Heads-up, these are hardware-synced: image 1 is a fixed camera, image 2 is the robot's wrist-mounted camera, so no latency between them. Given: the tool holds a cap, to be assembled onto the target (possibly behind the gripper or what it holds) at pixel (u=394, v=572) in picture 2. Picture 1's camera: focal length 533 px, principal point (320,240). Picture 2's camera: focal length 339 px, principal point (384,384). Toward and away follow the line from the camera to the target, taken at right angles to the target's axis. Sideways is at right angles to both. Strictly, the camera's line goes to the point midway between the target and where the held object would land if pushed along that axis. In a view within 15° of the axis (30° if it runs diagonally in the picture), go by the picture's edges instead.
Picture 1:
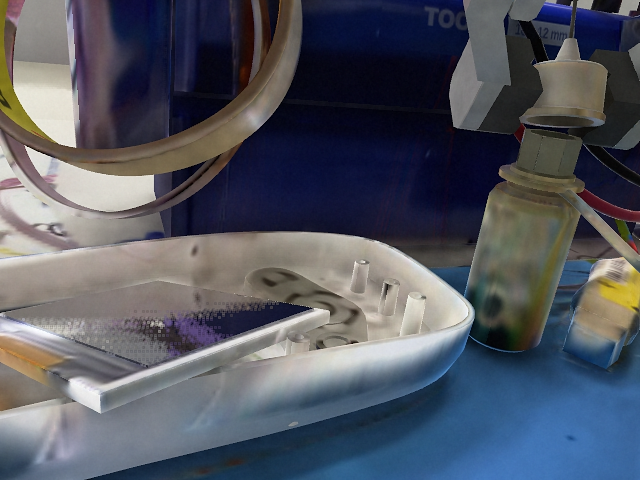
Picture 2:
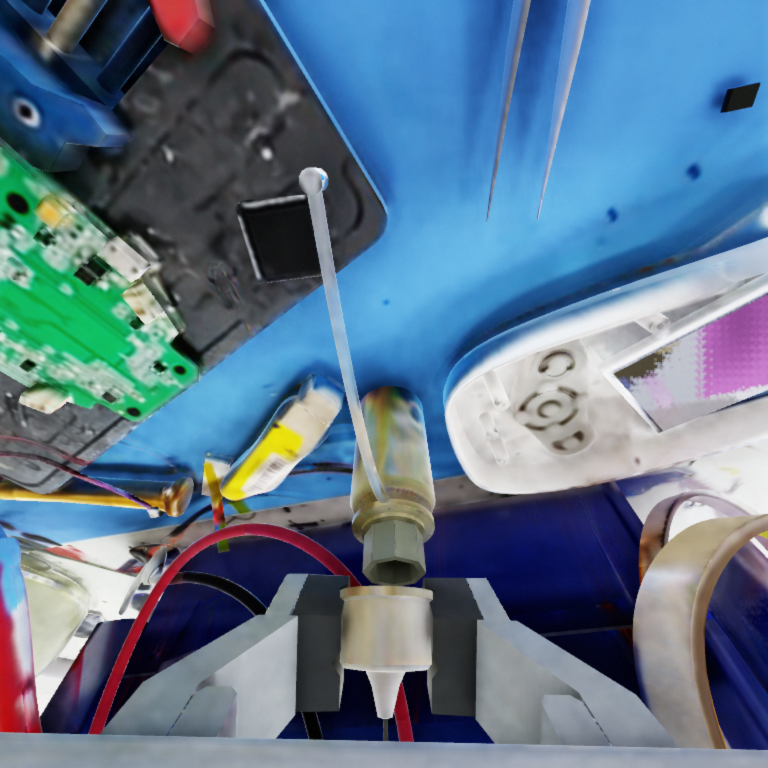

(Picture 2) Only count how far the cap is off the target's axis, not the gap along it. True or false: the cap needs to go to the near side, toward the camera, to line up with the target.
True
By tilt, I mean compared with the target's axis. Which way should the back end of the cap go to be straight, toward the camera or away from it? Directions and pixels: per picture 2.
Toward the camera, by 17°.
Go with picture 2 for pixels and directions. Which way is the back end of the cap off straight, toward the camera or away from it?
Away from the camera, by 17°.
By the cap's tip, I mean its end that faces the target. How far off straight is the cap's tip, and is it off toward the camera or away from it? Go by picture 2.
17°, toward the camera
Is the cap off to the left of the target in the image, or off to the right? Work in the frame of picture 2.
It's off to the left.
